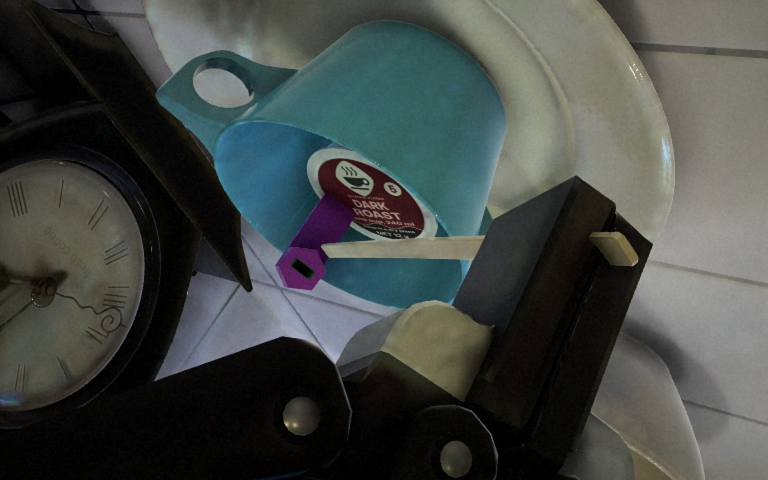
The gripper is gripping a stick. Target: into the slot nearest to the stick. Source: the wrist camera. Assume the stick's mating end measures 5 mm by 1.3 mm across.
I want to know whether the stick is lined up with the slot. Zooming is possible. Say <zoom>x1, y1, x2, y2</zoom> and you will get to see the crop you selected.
<zoom>260, 210, 370, 320</zoom>
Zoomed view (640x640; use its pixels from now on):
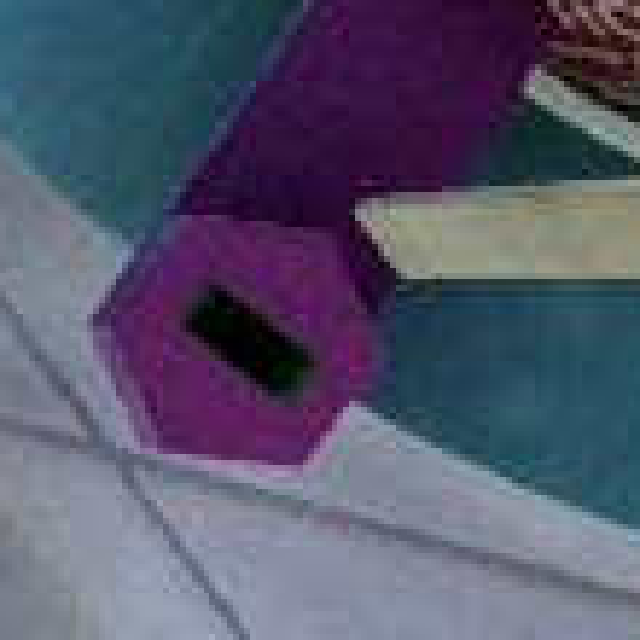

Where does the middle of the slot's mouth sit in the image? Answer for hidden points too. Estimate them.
(249, 342)

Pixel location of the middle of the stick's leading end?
(384, 237)

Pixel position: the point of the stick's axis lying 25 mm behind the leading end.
(491, 236)

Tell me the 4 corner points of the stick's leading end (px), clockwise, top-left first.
(350, 208), (367, 194), (419, 266), (401, 279)

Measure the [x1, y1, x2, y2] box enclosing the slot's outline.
[185, 285, 312, 398]

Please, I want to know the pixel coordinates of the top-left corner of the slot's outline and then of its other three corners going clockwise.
(217, 285), (312, 357), (281, 398), (185, 326)

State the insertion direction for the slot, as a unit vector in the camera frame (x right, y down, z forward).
[-0.20, 0.02, 0.98]

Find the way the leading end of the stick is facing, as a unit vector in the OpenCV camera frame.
[-0.28, 0.01, 0.96]

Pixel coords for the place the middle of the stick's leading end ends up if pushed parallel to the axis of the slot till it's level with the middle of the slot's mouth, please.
(383, 237)

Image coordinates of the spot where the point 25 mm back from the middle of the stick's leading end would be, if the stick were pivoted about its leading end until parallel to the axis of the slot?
(451, 234)

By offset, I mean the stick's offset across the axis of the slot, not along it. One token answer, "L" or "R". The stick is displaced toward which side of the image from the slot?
R

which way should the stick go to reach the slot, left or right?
left

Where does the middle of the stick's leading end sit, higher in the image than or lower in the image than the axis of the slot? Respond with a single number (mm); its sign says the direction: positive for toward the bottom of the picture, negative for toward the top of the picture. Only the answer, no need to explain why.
-5.8

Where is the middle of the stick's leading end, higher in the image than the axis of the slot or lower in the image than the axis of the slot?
Higher

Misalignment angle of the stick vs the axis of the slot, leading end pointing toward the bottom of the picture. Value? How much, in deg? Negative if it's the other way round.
-0.3

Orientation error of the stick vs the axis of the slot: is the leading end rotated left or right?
Left

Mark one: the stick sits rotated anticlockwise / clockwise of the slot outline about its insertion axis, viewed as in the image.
clockwise

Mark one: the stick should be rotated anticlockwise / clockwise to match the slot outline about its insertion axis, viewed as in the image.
anticlockwise

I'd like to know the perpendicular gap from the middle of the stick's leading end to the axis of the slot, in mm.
9.4
